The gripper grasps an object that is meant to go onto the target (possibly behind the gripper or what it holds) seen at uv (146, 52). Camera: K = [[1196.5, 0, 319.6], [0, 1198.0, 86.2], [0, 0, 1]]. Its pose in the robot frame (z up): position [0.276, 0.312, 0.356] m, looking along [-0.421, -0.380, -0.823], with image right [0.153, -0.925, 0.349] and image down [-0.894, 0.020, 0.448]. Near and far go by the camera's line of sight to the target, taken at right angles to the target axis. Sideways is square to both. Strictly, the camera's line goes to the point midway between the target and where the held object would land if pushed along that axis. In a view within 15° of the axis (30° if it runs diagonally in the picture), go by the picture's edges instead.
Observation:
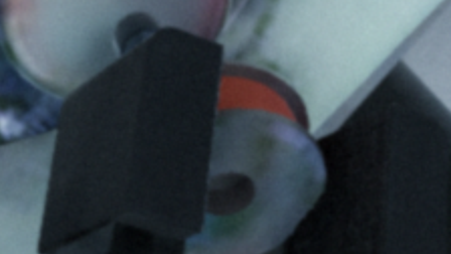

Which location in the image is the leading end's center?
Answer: (210, 136)
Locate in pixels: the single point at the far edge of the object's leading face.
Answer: (246, 198)
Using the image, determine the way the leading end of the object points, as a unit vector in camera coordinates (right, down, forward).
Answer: [-0.22, -0.63, 0.75]
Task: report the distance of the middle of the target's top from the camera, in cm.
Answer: 12.9 cm
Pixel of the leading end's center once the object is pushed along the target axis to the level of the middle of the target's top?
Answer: (197, 114)
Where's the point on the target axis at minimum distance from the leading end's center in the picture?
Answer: (157, 74)
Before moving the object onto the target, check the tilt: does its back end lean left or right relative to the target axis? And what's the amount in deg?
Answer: left, 10.7°
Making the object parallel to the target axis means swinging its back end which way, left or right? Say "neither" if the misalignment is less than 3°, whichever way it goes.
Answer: right
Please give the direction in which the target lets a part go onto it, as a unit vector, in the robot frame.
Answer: [0.00, 0.00, -1.00]
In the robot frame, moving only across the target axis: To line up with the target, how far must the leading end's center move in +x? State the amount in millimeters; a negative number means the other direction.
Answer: 7.6
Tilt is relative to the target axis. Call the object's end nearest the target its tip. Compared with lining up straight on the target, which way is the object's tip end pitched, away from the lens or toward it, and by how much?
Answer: Toward the lens, 7.8°
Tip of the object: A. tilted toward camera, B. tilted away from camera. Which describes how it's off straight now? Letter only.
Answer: A
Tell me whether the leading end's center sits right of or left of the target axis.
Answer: right
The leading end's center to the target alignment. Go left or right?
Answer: left
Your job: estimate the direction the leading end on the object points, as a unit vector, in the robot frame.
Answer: [0.21, -0.09, -0.97]
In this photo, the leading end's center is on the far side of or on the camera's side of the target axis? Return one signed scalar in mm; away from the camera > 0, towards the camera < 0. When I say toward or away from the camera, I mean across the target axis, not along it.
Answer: 9.9
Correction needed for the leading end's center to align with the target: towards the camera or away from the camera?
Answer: towards
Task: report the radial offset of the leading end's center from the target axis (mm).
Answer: 10.0 mm
